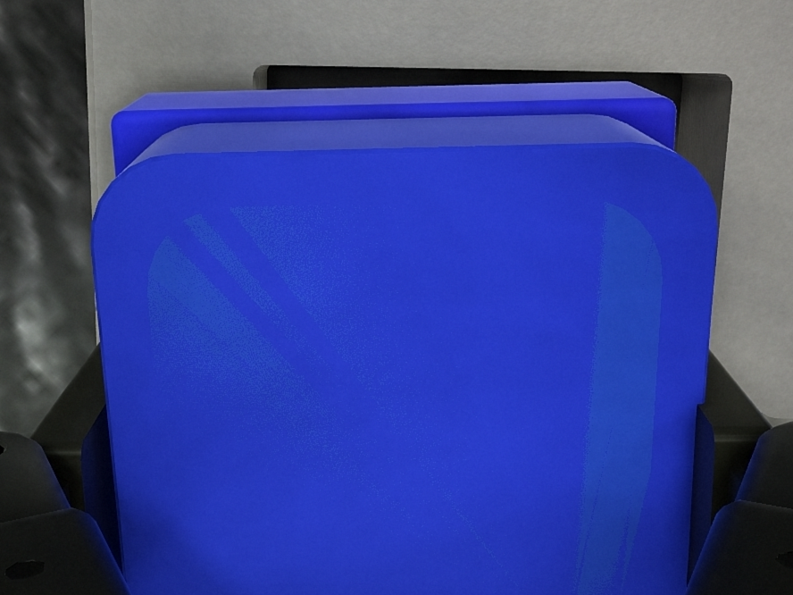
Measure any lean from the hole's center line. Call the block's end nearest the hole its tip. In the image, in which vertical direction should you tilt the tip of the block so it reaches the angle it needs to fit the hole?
Down
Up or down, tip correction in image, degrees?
Down 4°
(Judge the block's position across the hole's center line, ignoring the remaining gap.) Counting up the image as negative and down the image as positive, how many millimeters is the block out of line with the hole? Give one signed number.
+1.0 mm
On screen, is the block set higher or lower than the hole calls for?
lower
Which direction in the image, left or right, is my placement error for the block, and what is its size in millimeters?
Left, 13.2 mm
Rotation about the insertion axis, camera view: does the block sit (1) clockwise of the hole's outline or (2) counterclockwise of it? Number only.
2
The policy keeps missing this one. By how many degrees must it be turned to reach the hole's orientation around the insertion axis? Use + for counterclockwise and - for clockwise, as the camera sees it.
-2°
